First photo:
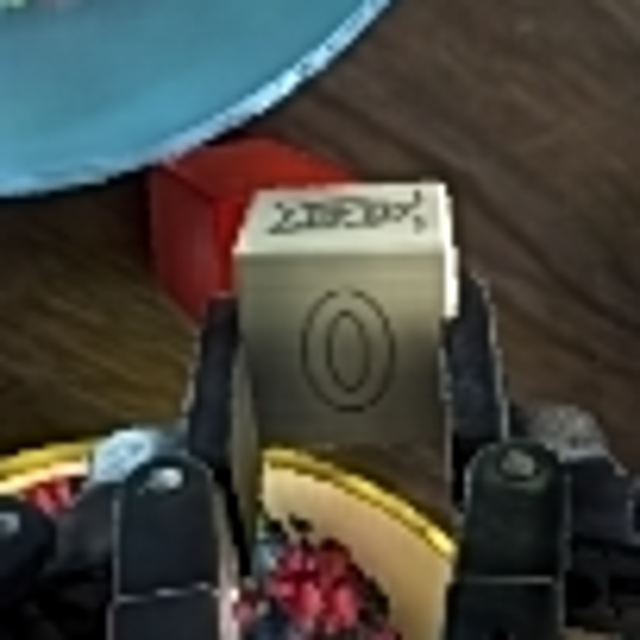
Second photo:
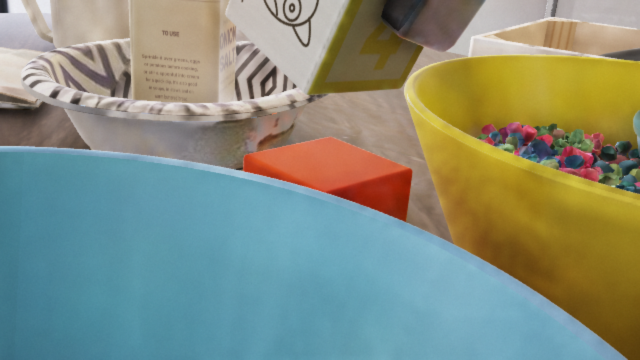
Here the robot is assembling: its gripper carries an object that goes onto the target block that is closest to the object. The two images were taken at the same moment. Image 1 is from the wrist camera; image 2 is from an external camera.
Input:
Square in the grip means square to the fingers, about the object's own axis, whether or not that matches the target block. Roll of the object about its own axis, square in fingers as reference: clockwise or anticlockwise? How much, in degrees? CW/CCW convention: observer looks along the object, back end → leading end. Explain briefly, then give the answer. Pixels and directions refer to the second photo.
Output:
Across its leading end, its midline runs from (275,17) to (357,94)
Square in the fingers, that would run from (274,17) to (358,94)
So it's rolled about 1° clockwise
Answer: 1 deg clockwise
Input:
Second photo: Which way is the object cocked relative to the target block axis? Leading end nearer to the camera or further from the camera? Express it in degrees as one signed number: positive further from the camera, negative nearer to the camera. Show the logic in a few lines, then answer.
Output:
If it were straight, the object would be seen about 79° from end-on
It's seen about 67° from end-on
Its back end leans 79 - 67 = 12° nearer to the camera, so its leading end points further from the camera
Answer: +12
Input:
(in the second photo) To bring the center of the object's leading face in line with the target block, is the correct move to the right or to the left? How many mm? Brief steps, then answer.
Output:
Leading end at (314,54), target block at (328,160)
Gap along the axis ≈ 25.1 mm
Pushed straight on, it lands at (306,163)
Its miss has a component of 21.3 px to the left
Scale that way ≈ 4.32 px/mm
Offset = 21.3 / 4.32 = 4.9 mm
Answer: 4.9 mm right
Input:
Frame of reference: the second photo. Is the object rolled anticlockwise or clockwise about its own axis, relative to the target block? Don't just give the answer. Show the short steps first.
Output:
Across its leading end, its midline runs from (275,17) to (357,94)
Matched to the target block, that would run from (276,17) to (356,94)
So it's rolled about 2° anticlockwise
Answer: anticlockwise
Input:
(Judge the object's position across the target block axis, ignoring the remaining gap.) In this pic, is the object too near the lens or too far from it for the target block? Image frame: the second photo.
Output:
Too near
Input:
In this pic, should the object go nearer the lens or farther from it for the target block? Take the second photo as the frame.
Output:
Farther
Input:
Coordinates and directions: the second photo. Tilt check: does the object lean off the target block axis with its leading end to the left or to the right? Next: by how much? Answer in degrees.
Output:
19 deg left
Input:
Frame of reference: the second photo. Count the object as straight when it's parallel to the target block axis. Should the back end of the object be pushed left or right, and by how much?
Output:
Left, 19°
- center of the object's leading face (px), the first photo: (353,275)
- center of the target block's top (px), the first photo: (297,272)
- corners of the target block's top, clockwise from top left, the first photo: (213,201), (370,182), (376,338), (225,363)
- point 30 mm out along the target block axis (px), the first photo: (357,317)
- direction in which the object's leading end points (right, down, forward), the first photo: [-0.03, -0.39, 0.92]
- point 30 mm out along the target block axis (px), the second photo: (339,30)
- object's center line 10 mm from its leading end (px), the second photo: (332,12)
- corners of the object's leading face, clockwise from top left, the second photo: (221,15), (321,19), (402,90), (305,97)
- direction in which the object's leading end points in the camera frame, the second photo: [-0.38, 0.75, 0.53]
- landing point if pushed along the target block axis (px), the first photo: (304,241)
